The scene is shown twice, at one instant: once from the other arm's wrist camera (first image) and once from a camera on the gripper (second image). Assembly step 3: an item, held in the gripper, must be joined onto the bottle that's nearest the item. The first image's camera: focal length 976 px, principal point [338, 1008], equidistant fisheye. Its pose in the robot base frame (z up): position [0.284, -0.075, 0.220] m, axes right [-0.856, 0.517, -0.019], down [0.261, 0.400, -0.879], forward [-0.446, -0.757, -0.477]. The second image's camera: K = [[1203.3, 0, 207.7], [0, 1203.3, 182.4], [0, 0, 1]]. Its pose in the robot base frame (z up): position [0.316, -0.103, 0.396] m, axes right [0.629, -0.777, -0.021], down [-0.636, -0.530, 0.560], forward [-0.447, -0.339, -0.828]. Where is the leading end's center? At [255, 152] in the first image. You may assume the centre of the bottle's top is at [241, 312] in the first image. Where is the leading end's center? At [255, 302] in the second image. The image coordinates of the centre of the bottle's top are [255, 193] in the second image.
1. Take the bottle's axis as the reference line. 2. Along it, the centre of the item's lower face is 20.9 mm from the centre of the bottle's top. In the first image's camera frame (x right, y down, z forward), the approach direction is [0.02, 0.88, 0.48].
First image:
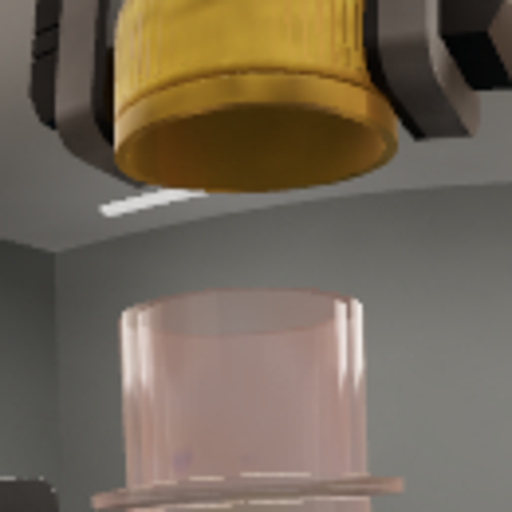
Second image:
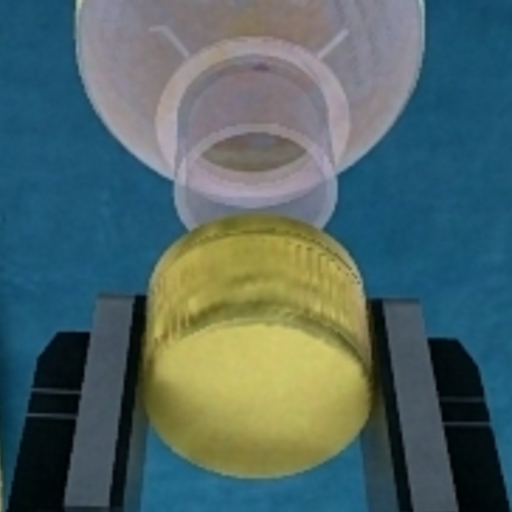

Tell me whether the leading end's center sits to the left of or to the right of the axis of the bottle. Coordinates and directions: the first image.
Right

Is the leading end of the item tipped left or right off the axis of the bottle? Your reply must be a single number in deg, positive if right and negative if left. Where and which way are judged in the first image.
0

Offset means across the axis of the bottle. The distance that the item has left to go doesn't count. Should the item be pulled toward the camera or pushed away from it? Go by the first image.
pulled

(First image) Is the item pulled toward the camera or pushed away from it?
pushed

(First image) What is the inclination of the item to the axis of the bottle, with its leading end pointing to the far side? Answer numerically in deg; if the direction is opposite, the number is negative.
0
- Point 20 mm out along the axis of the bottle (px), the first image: [237, 147]
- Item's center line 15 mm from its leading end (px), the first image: [253, 44]
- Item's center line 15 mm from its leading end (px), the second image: [257, 374]
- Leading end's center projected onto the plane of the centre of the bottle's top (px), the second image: [254, 216]
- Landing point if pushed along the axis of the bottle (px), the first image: [259, 319]

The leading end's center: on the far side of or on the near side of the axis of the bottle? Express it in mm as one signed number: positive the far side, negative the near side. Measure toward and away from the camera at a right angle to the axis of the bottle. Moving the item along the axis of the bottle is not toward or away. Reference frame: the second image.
4

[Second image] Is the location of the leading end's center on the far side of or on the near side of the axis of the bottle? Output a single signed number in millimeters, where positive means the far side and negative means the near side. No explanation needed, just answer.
4
